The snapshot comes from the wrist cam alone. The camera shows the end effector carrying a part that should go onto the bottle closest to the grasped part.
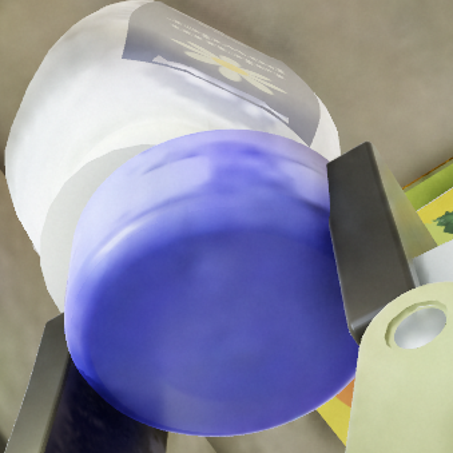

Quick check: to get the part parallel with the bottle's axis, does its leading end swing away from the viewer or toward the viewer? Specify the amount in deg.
Away, 17 degrees
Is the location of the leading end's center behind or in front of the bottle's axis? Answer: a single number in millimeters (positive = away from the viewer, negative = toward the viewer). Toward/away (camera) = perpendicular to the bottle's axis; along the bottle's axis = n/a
-9
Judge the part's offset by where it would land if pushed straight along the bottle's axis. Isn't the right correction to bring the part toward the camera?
No
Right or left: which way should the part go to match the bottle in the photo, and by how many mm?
Left, 9 mm
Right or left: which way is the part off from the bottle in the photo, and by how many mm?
Right, 9 mm
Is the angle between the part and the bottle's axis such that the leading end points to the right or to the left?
Left
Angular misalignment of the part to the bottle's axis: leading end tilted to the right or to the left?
Left
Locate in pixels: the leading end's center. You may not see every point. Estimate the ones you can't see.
[217, 253]
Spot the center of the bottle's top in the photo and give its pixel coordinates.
[152, 256]
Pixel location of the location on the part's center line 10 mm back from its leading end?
[223, 302]
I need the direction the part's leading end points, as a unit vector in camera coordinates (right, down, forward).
[-0.02, -0.63, 0.78]
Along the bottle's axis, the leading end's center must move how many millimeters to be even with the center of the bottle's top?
18 mm
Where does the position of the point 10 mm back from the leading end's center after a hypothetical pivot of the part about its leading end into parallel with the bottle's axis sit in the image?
[216, 281]
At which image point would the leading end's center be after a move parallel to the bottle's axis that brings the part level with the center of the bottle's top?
[219, 213]
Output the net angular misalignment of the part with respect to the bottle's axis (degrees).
19 degrees
